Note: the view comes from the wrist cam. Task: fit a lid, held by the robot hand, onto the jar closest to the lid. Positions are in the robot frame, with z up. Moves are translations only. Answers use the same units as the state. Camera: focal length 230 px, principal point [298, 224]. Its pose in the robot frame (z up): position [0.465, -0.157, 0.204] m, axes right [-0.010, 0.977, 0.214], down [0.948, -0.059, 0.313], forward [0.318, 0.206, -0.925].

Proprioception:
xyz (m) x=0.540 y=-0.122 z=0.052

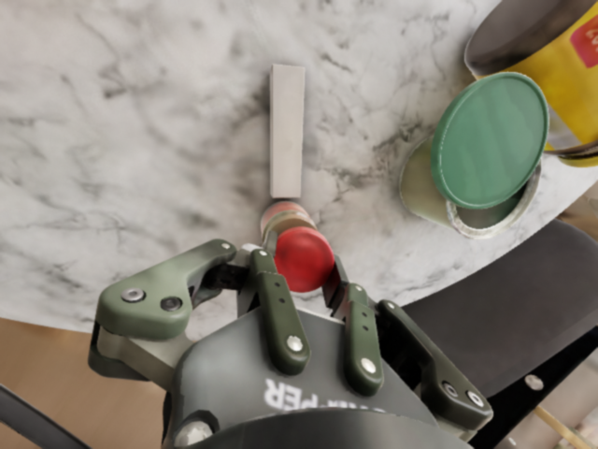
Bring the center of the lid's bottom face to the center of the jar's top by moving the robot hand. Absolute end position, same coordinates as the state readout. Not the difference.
x=0.534 y=-0.126 z=0.043
